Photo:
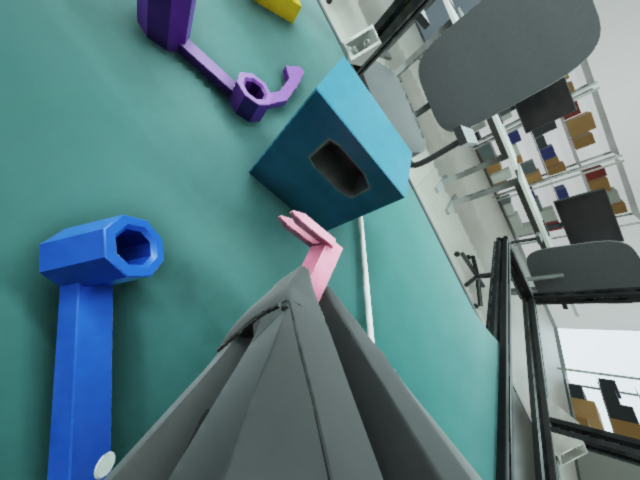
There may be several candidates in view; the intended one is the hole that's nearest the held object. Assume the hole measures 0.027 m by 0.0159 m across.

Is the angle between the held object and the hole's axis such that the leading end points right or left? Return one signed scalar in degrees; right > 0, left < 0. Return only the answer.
3

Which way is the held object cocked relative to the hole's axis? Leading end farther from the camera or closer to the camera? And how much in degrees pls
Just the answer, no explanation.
Closer, 11 degrees

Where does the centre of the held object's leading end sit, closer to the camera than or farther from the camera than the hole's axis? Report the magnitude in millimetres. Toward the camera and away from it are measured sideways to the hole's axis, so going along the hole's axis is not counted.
Farther, 2.1 mm

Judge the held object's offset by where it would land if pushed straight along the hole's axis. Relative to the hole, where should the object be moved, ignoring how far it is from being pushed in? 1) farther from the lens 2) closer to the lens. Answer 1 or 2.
2
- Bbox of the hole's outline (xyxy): [311, 142, 368, 196]
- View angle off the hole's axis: 39 degrees
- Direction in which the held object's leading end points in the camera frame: [0.42, -0.83, 0.38]
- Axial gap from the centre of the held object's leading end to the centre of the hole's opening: 34.1 mm
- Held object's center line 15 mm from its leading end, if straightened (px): (297, 264)
